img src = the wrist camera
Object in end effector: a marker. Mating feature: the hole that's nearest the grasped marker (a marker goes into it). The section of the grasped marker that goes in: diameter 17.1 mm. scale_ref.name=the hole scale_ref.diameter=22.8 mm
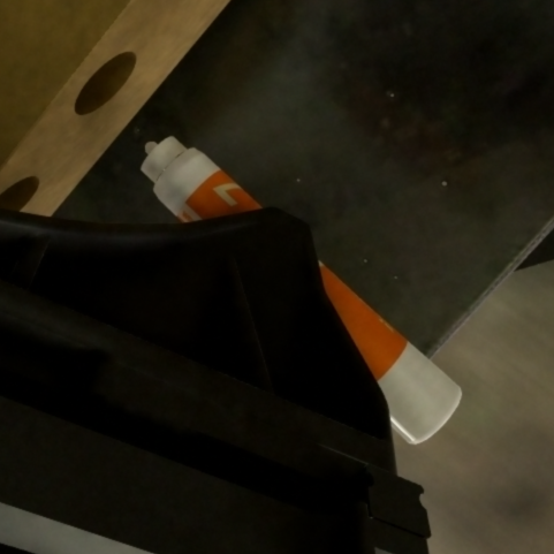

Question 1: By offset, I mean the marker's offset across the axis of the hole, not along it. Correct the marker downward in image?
No

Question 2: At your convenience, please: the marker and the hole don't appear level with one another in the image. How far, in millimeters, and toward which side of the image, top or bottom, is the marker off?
Toward the bottom, 4 mm

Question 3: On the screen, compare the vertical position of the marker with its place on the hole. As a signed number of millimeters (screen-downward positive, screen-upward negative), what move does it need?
-4 mm

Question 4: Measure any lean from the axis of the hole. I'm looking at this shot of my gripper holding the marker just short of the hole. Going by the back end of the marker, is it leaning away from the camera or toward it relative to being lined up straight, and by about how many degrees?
Toward the camera, 2°

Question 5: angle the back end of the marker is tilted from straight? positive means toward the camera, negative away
+2°
